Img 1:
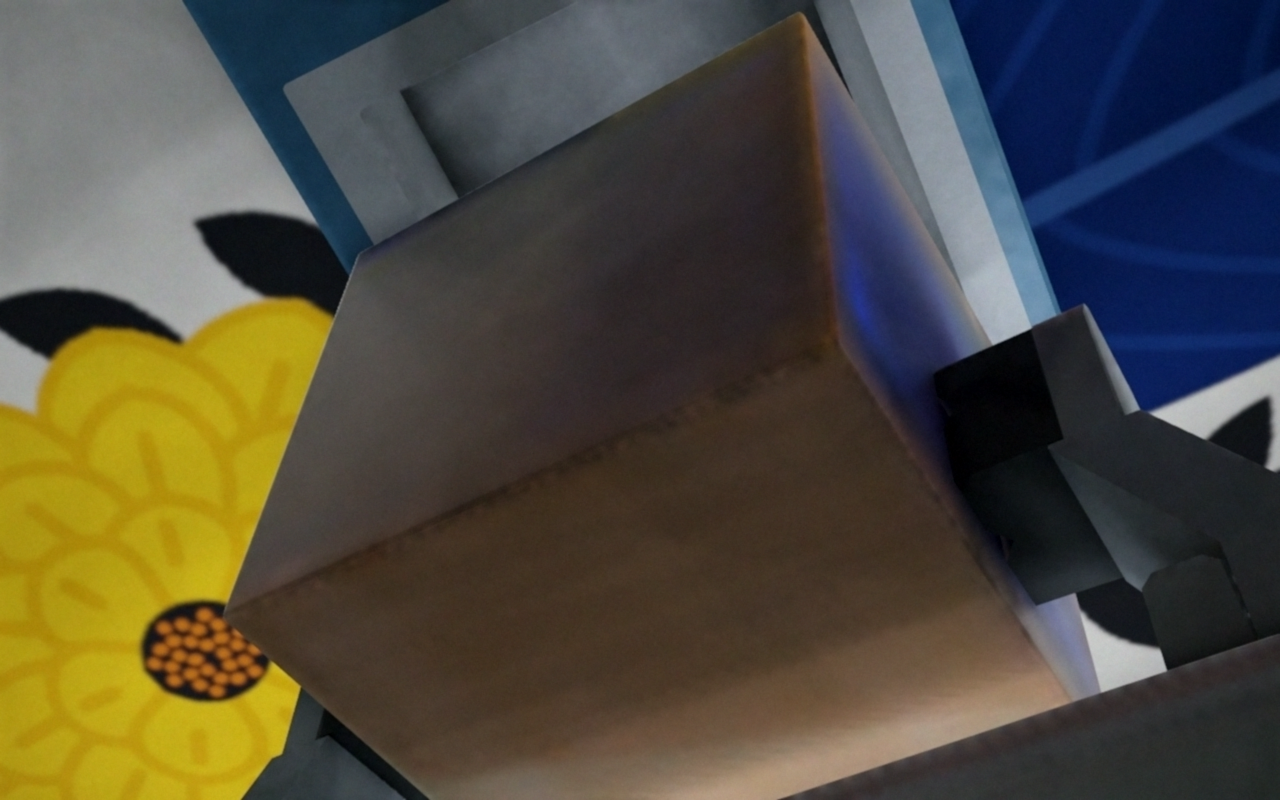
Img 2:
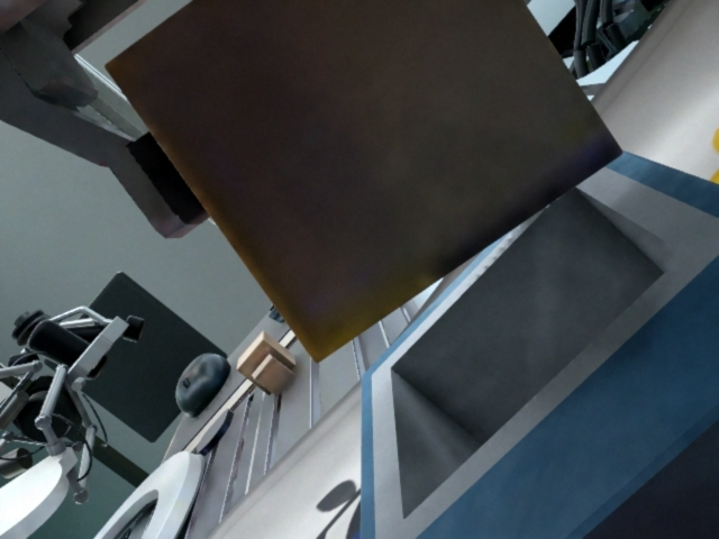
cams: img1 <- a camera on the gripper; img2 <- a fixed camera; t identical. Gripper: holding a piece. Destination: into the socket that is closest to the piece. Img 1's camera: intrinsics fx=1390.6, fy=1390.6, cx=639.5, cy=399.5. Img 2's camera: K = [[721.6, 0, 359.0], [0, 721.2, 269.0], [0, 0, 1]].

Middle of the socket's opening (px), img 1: (680, 216)
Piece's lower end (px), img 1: (699, 327)
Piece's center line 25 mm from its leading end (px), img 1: (695, 464)
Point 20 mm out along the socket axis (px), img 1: (699, 269)
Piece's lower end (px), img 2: (447, 249)
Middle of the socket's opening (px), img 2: (500, 324)
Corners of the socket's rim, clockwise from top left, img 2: (570, 183), (685, 253), (403, 520), (390, 367)
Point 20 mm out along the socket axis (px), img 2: (424, 258)
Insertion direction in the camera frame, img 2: [0.75, 0.64, 0.18]
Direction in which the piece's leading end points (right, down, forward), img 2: [0.57, 0.82, 0.07]
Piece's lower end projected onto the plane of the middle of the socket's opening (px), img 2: (504, 298)
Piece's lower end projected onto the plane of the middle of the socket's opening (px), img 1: (684, 282)

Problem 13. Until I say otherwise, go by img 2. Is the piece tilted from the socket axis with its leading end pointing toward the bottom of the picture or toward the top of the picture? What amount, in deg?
14° down

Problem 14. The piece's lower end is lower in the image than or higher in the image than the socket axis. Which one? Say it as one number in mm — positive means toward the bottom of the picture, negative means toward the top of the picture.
-4.3

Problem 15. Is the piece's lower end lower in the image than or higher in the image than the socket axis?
Higher

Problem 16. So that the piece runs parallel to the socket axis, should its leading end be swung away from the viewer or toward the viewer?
Away

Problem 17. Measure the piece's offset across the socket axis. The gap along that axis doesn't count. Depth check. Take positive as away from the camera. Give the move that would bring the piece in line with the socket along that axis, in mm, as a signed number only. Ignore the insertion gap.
-7.9

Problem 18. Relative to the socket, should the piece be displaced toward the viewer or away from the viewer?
Toward the viewer

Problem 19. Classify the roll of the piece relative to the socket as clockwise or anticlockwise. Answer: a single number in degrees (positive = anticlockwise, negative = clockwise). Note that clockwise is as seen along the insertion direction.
7

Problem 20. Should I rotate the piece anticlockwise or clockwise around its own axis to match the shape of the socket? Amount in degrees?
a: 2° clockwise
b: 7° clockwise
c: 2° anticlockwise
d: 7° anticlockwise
b
